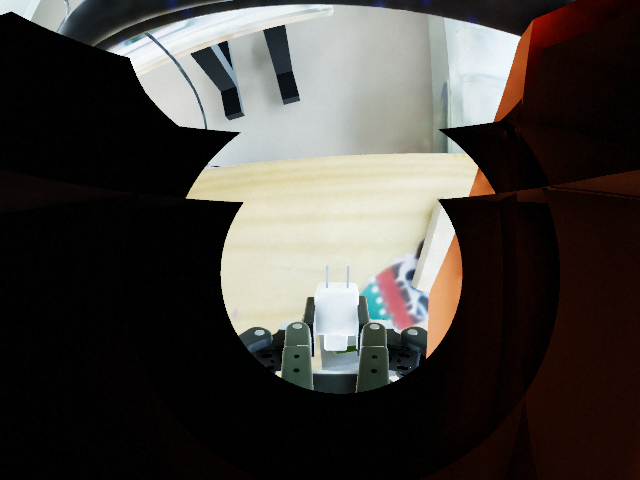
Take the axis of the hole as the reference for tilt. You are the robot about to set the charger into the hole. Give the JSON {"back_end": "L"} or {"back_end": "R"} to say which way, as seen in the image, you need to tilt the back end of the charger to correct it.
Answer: {"back_end": "L"}
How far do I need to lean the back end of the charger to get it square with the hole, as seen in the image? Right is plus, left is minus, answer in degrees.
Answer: -8°
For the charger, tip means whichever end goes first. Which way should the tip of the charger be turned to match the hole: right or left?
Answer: Right
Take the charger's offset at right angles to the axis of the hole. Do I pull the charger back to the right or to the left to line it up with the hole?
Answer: right
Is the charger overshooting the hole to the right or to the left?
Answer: left
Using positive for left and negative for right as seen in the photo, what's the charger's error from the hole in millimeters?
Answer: +7 mm
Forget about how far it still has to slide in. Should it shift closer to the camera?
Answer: No
